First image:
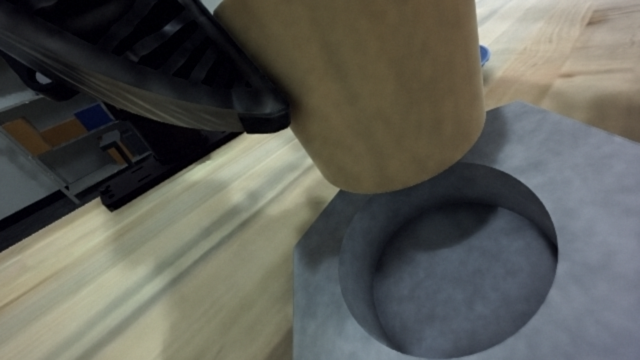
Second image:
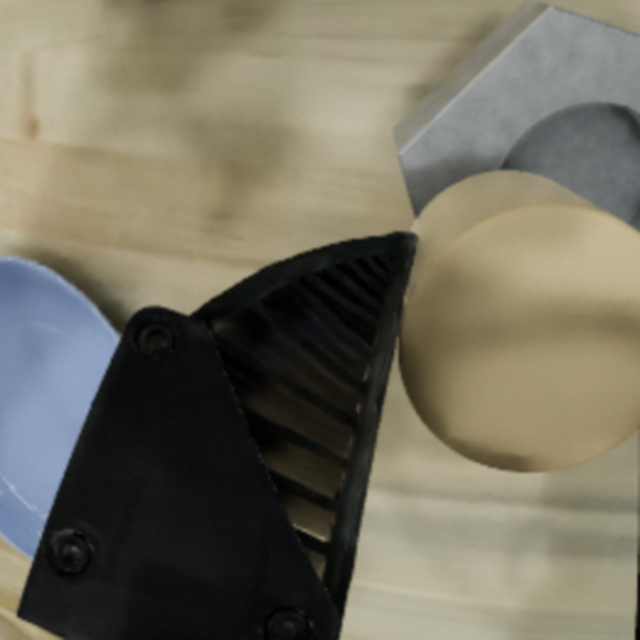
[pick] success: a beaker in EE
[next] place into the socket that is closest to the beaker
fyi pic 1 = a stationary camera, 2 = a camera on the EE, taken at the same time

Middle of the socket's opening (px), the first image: x=419, y=238
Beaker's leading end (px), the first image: x=390, y=132
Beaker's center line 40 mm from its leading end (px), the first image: x=344, y=16
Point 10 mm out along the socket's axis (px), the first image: x=404, y=220
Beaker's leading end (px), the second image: x=504, y=273
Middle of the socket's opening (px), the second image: x=590, y=200
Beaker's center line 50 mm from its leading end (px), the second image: x=541, y=337
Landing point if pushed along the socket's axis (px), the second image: x=492, y=246
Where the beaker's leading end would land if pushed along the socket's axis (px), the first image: x=413, y=165
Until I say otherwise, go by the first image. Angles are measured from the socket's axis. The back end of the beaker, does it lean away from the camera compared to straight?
No
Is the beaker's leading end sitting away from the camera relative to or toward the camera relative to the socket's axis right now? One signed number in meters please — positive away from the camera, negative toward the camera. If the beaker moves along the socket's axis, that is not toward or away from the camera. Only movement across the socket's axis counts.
0.031
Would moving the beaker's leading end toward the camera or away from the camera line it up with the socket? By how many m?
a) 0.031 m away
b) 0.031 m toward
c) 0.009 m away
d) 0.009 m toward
b
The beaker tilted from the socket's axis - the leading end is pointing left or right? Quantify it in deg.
Left, 10°
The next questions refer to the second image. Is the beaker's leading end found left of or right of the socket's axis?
Left
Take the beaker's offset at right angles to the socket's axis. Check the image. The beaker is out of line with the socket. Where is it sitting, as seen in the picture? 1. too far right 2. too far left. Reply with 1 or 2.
2
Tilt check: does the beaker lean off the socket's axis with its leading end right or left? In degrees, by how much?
Right, 3°
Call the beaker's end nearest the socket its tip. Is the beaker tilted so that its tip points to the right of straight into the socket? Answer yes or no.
yes
